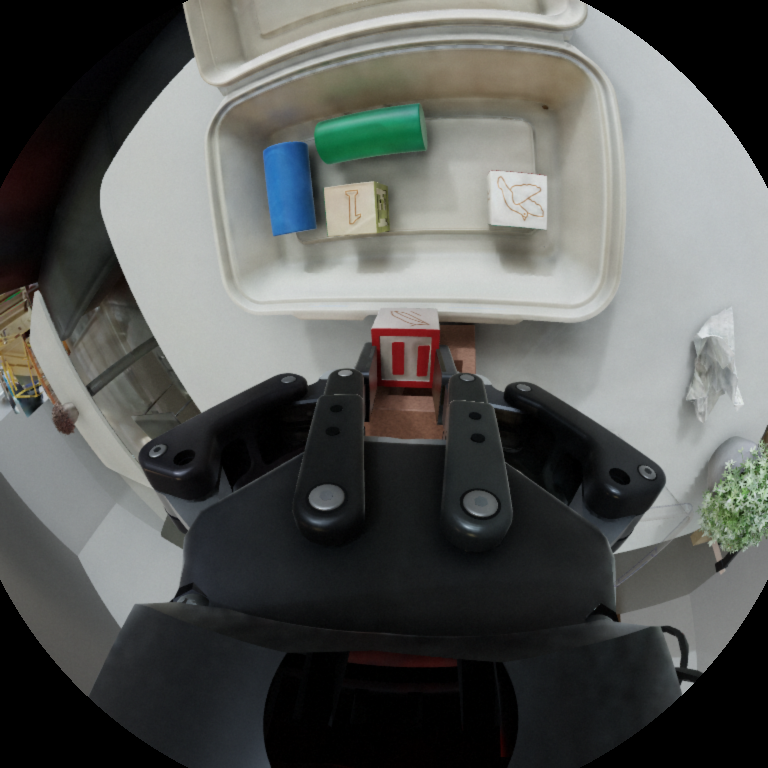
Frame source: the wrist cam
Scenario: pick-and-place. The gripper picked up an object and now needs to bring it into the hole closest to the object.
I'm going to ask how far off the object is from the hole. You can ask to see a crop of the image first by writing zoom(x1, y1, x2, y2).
zoom(310, 270, 490, 450)
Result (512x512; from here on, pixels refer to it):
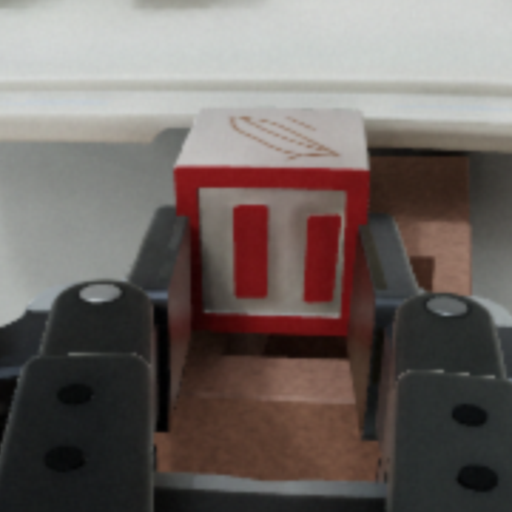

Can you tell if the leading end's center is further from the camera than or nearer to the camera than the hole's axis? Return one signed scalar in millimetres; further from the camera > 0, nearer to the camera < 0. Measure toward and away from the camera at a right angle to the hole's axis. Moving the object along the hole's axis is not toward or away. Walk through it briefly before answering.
Leading end at (276, 289), hole at (336, 302)
Gap along the axis ≈ 3.7 mm
Pushed straight in, it lands at (278, 306)
Its miss has a component of 1.4 px further from the camera
Scale that way ≈ 2.92 px/mm
Offset = 1.4 / 2.92 = 0.5 mm
So: 0.5

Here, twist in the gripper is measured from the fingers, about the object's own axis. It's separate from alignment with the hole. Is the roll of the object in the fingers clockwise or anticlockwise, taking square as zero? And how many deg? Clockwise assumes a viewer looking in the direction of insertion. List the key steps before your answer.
Across its leading end, its midline runs from (195, 287) to (358, 292)
Square in the fingers, that would run from (195, 289) to (358, 290)
So it's rolled about 3° clockwise
So: Clockwise, 3 degrees

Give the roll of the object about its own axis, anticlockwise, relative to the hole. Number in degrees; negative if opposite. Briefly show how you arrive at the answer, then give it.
Across its leading end, its midline runs from (195, 287) to (358, 292)
Matched to the hole, that would run from (197, 281) to (358, 297)
So it's rolled about 8° anticlockwise
So: 8

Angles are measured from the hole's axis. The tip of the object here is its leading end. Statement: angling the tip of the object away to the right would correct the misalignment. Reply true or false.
true

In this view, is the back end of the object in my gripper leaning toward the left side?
No

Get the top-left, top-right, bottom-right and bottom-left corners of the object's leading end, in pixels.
(206, 250), (356, 254), (360, 337), (183, 330)

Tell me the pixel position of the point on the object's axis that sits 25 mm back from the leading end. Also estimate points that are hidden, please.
(276, 161)

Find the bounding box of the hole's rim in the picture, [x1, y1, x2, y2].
[222, 255, 434, 362]

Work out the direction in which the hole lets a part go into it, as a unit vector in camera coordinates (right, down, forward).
[0.14, 0.83, 0.54]

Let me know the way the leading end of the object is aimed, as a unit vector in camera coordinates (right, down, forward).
[0.04, 0.85, 0.53]

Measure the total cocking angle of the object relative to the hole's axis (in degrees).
6 degrees
